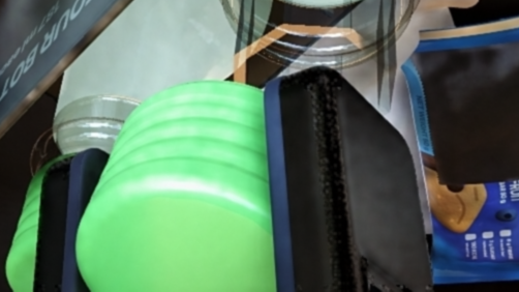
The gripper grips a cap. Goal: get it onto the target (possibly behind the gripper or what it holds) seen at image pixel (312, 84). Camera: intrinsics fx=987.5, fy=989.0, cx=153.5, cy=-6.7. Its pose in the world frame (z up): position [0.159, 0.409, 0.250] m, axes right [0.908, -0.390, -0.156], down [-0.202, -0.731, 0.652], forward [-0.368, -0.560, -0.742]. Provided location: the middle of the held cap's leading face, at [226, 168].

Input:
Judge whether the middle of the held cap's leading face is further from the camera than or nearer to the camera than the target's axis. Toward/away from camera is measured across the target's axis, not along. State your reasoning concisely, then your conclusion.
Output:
Leading end at [226, 168], target at [312, 84]
Gap along the axis ≈ 12.8 mm
Pushed straight on, it lands at [237, 86]
Its miss has a component of 9.9 px further from the camera
Scale that way ≈ 5.71 px/mm
Offset = 9.9 / 5.71 = 1.7 mm
=> further
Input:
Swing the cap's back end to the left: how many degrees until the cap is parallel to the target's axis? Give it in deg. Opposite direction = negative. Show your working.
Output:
Leading end at [226, 168]
10 mm back along its center line: [208, 229]
If it were straight, that would be at [217, 242]
The difference has a component of 9.2 px to the left
At about 9.51 px/mm, that's 9.2 / 9.51 = 1.0 mm
Its back end leans asin(1.0 / 10) = 6° that way, so its leading end points to the right
=> -6
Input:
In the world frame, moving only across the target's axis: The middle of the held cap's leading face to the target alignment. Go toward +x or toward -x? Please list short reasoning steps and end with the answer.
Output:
Move to the right ≈ 9.0 mm, along [0.93, -0.38, 0.00]
Move further from the camera ≈ -1.7 mm, along [-0.38, -0.93, 0.00]
x: 9.0 × 0.93 + -1.7 × -0.38 = 9.0 mm
=> +x
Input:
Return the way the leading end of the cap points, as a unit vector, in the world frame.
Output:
[0.02, -0.20, -0.98]
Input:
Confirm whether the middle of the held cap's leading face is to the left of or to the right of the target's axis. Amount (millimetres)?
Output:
9.0 mm left
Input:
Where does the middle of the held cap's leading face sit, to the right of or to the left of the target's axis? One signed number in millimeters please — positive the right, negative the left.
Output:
-9.0
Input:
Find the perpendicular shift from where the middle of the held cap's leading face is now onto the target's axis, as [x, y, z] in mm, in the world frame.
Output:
[9.0, -1.8, 0.0]
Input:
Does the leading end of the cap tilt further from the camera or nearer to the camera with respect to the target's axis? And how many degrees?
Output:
10° further
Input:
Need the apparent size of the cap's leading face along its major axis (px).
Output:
227
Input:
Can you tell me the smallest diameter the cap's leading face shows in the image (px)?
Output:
170
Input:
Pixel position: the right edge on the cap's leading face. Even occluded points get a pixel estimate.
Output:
[340, 188]
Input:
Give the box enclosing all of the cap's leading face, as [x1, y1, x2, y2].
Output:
[119, 75, 340, 252]
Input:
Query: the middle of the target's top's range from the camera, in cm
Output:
12.1 cm
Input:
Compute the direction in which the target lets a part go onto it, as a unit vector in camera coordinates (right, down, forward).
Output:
[0.16, -0.65, 0.74]
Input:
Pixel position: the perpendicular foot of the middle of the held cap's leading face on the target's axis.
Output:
[308, 167]
